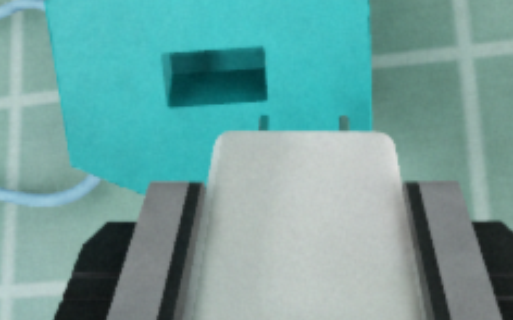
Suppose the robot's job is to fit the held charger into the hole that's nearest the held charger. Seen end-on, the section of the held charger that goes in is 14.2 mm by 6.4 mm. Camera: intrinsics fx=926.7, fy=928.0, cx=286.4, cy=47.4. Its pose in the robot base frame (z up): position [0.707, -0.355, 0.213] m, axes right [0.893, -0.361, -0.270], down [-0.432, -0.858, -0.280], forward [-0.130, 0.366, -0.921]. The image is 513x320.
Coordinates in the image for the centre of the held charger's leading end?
(303, 131)
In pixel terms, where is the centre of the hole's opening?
(215, 77)
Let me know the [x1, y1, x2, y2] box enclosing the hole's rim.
[160, 46, 268, 108]
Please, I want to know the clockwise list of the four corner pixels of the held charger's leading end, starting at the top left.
(259, 113), (348, 114), (347, 149), (260, 148)
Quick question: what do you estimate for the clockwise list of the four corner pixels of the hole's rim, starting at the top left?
(160, 53), (264, 46), (268, 101), (166, 108)
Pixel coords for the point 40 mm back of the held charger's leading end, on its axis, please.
(303, 287)
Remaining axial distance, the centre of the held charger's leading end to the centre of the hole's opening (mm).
23.9 mm
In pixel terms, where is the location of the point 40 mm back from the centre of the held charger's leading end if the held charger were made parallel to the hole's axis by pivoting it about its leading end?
(326, 285)
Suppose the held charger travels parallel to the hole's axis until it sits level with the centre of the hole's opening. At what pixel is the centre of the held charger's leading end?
(295, 71)
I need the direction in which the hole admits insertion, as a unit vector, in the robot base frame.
[0.00, 0.69, -0.73]
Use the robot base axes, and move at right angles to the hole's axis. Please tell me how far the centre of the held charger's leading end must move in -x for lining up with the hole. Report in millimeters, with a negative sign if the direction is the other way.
+13.6
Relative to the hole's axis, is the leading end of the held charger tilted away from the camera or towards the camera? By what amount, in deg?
0 deg
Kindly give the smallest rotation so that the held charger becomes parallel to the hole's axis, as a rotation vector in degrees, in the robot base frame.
[1, 3, 3]
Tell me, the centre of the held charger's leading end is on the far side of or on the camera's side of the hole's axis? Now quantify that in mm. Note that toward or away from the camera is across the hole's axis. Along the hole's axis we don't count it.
Camera's side, 0.5 mm
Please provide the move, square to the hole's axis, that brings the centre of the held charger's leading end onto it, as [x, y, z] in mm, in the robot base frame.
[-13.6, 4.2, 4.0]
